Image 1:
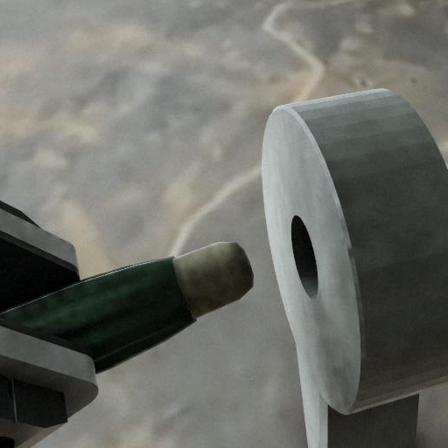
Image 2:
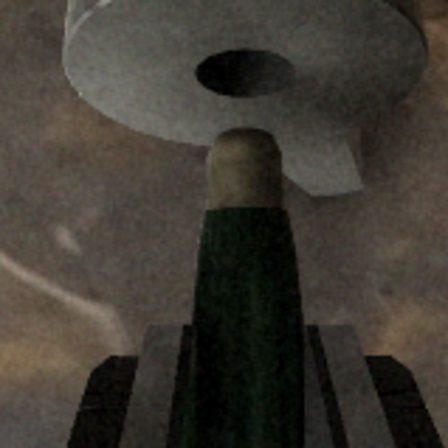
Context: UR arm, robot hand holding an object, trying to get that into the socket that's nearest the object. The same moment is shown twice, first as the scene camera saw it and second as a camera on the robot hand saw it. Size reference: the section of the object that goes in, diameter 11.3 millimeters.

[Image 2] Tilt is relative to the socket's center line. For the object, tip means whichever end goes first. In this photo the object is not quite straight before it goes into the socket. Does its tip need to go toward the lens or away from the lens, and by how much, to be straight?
Away from the lens, 15°
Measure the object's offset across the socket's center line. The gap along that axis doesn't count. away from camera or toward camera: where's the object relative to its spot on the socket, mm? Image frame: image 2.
toward camera, 1.9 mm
